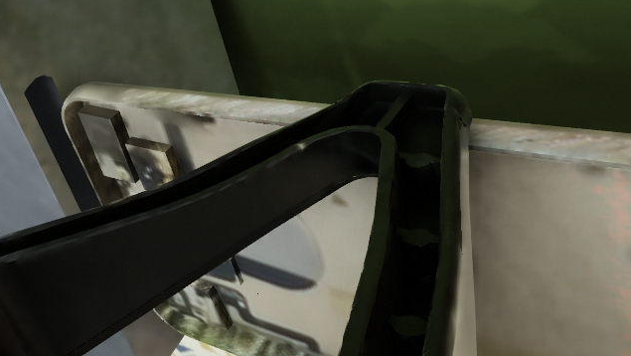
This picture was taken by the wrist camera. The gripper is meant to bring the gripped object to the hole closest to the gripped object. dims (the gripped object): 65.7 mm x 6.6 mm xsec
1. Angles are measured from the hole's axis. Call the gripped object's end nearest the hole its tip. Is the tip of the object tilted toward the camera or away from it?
away
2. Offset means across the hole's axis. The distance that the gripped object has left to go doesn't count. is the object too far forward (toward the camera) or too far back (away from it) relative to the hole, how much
too far back, 2.3 mm
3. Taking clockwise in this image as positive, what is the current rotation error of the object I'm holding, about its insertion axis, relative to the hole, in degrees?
+2°
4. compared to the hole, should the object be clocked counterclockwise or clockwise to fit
counterclockwise
